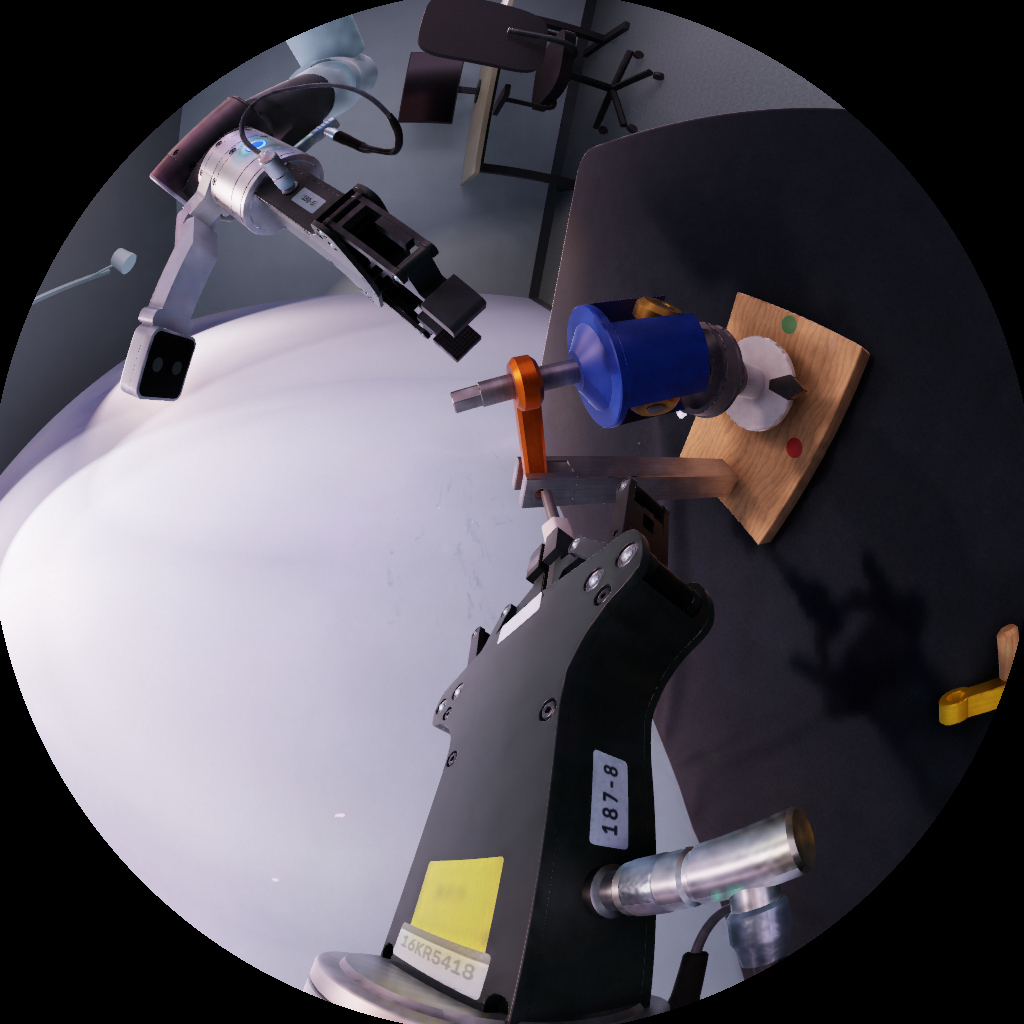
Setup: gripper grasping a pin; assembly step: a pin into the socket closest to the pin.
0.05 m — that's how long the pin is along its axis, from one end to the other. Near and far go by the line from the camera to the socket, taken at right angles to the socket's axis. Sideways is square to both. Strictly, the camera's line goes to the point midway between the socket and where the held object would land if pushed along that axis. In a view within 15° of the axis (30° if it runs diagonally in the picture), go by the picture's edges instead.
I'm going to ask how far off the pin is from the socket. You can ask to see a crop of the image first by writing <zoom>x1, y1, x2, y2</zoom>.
<zoom>500, 440, 600, 540</zoom>
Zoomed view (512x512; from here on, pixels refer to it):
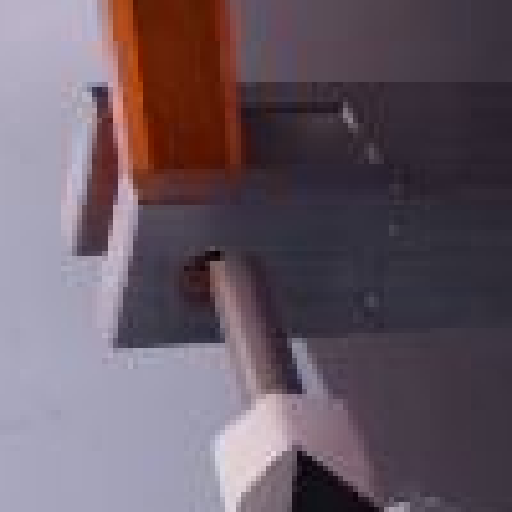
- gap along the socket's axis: 4.2 mm
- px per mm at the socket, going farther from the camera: 6.9

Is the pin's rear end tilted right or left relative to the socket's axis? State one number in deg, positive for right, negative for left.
-5.8

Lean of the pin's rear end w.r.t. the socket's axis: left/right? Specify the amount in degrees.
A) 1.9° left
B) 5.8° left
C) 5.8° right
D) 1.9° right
B
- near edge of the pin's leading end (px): (226, 249)
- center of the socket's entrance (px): (211, 274)
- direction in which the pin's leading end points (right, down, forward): [-0.09, -0.60, 0.79]
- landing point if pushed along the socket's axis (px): (224, 246)

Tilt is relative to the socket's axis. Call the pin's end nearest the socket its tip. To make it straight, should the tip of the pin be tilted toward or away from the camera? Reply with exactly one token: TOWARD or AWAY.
TOWARD

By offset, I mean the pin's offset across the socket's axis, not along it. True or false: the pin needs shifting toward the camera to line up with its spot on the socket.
False
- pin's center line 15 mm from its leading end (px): (262, 359)
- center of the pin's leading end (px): (236, 271)
